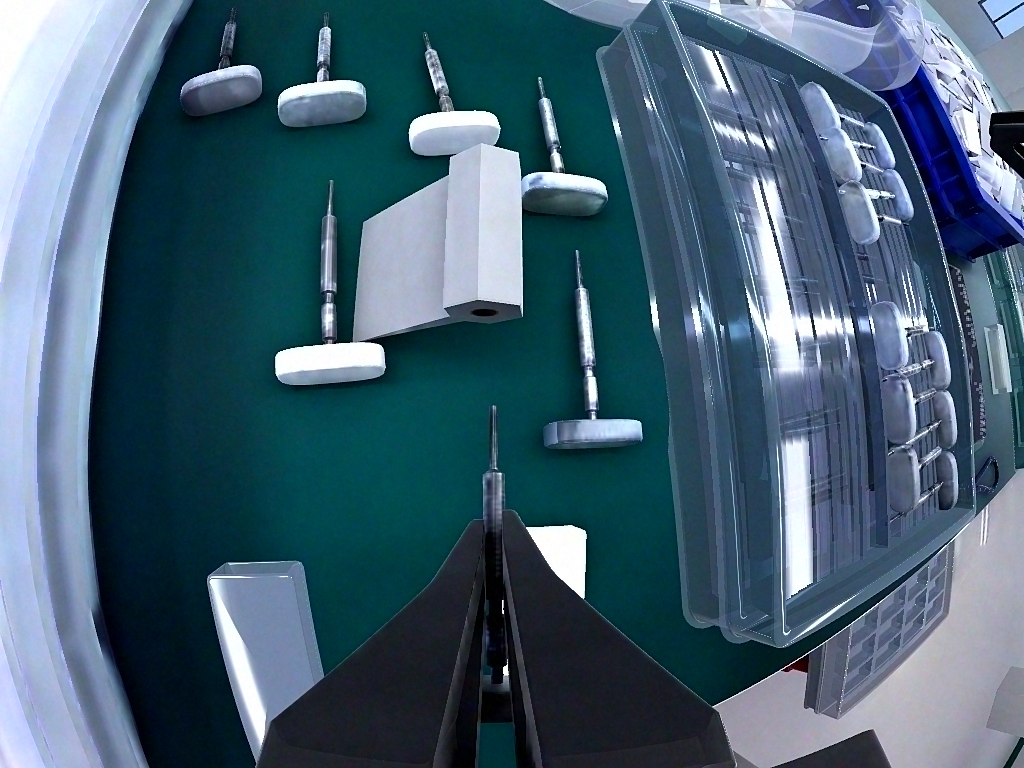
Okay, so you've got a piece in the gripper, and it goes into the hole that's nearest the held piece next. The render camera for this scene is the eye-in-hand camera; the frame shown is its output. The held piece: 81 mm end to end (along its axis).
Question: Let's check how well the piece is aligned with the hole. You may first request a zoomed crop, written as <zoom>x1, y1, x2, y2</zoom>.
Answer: <zoom>350, 240, 650, 540</zoom>
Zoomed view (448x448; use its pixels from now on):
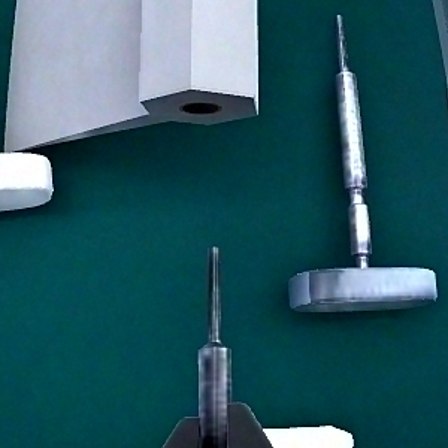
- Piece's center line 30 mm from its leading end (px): (215, 413)
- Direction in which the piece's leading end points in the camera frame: [-0.02, -0.92, 0.39]
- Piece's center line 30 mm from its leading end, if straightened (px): (214, 412)

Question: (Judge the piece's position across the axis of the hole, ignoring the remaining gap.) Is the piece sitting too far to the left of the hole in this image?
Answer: No

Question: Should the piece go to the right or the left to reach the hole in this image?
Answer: The left
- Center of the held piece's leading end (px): (214, 247)
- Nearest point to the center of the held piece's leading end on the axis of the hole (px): (199, 245)
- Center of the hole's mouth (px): (200, 108)

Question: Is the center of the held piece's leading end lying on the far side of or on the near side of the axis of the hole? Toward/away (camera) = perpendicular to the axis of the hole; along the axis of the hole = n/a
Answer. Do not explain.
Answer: Far side
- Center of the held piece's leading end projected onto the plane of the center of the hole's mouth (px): (214, 112)
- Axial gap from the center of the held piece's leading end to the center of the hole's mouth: 25.2 mm

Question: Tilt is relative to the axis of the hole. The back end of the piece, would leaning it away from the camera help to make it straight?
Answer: Yes

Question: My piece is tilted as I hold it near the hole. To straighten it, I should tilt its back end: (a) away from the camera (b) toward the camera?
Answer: a
